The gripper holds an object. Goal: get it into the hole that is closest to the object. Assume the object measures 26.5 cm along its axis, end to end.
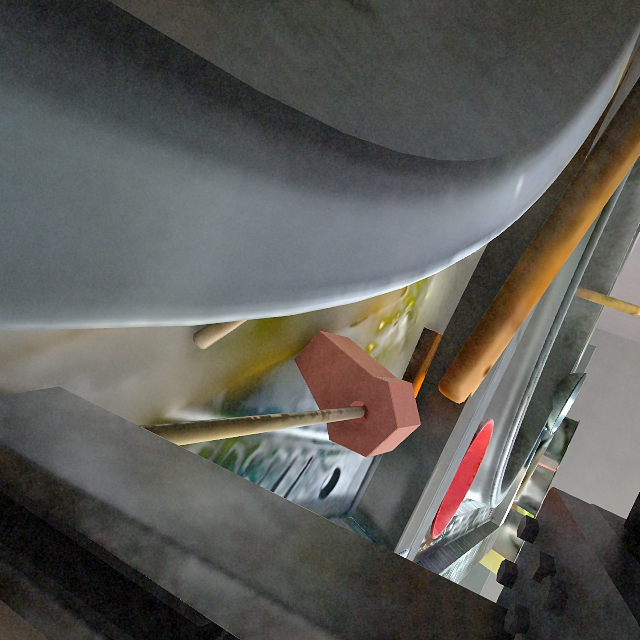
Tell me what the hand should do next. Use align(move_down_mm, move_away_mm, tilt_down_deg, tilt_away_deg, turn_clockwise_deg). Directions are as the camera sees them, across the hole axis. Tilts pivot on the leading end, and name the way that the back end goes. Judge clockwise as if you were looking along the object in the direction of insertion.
align(-0.1, 1.6, -1, -1, 0)
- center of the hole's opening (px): (357, 411)
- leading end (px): (360, 411)
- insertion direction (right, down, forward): [0.50, 0.14, 0.85]
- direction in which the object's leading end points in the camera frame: [0.52, 0.12, 0.85]
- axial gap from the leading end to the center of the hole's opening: 0.05 cm
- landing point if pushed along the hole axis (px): (361, 411)
